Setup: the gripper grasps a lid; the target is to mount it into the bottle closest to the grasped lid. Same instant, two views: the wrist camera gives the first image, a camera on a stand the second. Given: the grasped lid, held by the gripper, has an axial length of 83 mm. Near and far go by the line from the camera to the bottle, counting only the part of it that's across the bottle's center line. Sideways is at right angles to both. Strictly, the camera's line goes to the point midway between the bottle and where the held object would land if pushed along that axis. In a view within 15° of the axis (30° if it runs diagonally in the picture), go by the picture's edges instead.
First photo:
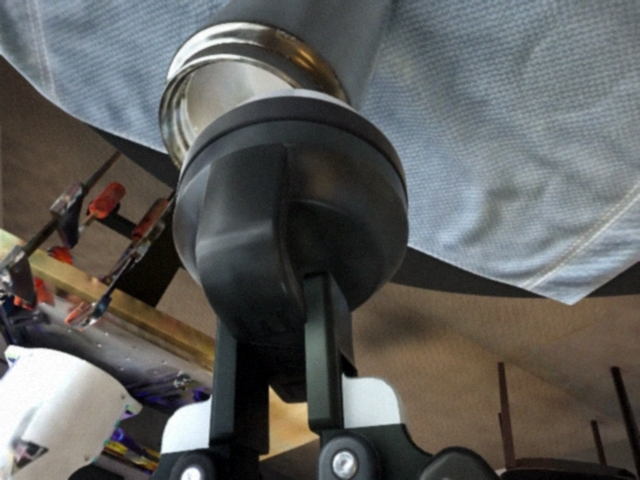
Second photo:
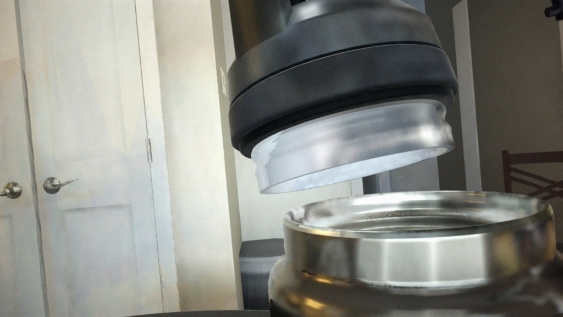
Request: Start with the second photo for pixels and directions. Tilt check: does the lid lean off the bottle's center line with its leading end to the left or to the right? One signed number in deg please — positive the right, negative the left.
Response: 10
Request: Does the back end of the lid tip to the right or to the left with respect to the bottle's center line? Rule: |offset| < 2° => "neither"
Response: left
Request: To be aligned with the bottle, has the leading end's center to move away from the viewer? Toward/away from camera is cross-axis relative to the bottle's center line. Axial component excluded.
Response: no
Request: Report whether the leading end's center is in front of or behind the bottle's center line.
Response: behind
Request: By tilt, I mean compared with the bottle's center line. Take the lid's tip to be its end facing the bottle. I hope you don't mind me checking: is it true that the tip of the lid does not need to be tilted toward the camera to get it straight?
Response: Yes
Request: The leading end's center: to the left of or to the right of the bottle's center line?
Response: left
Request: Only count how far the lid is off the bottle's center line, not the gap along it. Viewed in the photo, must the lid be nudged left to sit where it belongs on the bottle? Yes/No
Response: No
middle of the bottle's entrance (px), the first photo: (244, 146)
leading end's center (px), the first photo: (296, 172)
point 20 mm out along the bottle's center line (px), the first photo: (226, 175)
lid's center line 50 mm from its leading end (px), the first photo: (290, 265)
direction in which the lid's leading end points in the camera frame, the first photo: [-0.01, -0.68, 0.73]
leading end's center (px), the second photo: (354, 172)
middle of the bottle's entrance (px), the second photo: (405, 206)
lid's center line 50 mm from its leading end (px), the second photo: (321, 40)
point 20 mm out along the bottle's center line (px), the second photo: (399, 139)
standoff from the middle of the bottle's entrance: 9.6 mm
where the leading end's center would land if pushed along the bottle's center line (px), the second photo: (356, 200)
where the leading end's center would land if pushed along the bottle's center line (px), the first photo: (301, 158)
